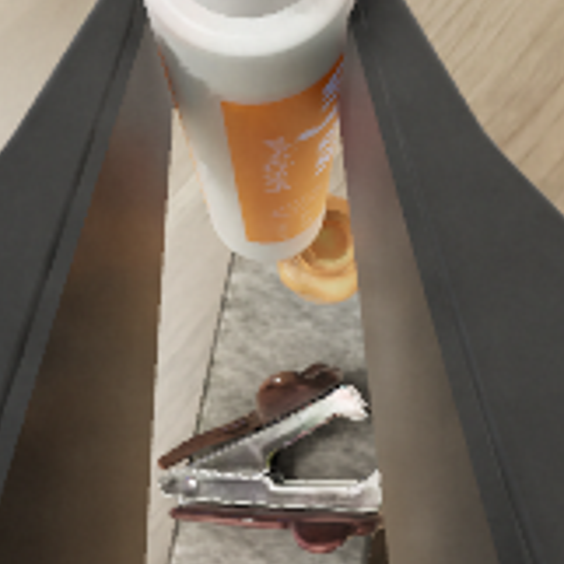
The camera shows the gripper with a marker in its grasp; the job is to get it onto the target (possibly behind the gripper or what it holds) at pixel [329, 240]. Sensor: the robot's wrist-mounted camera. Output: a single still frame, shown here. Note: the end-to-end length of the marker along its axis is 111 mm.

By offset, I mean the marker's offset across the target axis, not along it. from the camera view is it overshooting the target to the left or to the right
to the left
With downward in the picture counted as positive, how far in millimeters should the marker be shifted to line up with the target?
+3.6 mm
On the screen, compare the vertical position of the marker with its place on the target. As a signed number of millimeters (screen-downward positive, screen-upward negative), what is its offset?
-3.6 mm
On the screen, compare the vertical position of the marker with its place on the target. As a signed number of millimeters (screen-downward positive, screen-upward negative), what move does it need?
+3.6 mm
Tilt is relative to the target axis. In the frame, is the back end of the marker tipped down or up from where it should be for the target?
up
